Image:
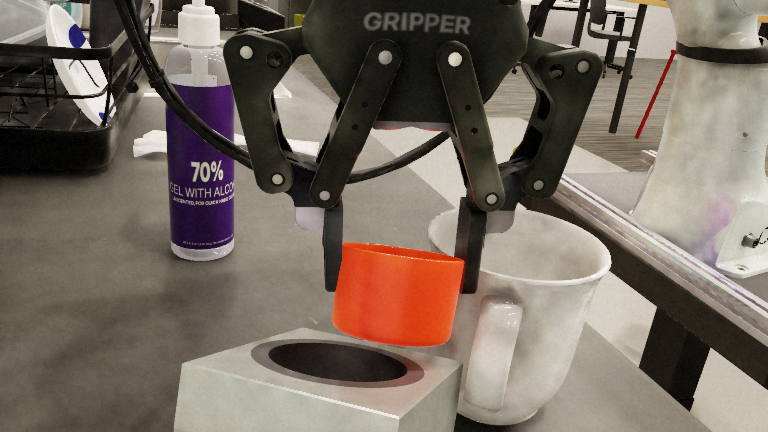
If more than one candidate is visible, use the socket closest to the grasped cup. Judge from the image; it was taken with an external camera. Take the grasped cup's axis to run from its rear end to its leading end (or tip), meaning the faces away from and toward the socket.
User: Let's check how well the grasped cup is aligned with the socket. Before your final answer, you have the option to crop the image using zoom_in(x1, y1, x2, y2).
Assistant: zoom_in(110, 52, 490, 432)
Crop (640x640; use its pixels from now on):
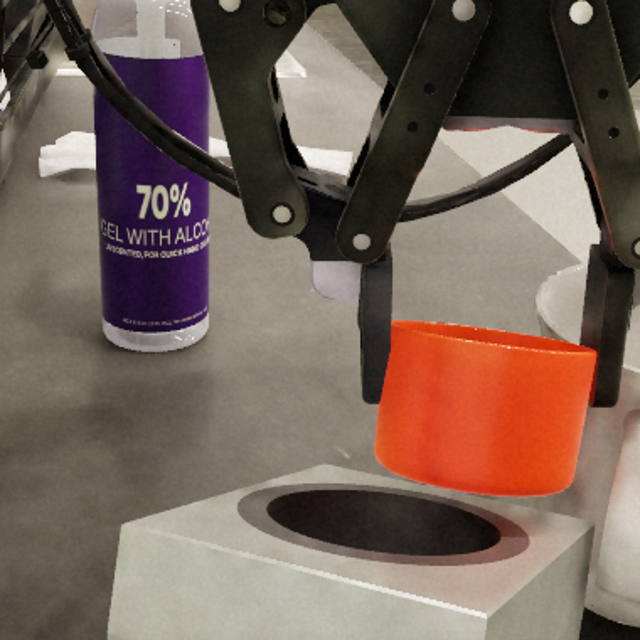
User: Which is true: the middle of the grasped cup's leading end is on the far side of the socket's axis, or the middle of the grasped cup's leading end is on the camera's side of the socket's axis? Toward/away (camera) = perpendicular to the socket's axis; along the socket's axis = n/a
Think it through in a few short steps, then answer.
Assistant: Leading end at (472, 473), socket at (384, 519)
Gap along the axis ≈ 10.8 mm
Pushed straight in, it lands at (466, 515)
Its miss has a component of 14.6 px away from the camera
Scale that way ≈ 0.99 px/mm
Offset = 14.6 / 0.99 = 14.7 mm
Answer: Far side
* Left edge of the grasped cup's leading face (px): (375, 460)
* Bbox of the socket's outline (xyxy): [266, 489, 500, 555]
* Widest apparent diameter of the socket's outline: 236 px
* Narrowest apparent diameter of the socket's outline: 59 px
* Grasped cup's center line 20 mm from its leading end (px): (483, 395)
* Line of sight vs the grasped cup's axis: 79°
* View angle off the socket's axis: 76°
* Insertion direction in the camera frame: [-0.13, 0.99, 0.01]
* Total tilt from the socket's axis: 0°
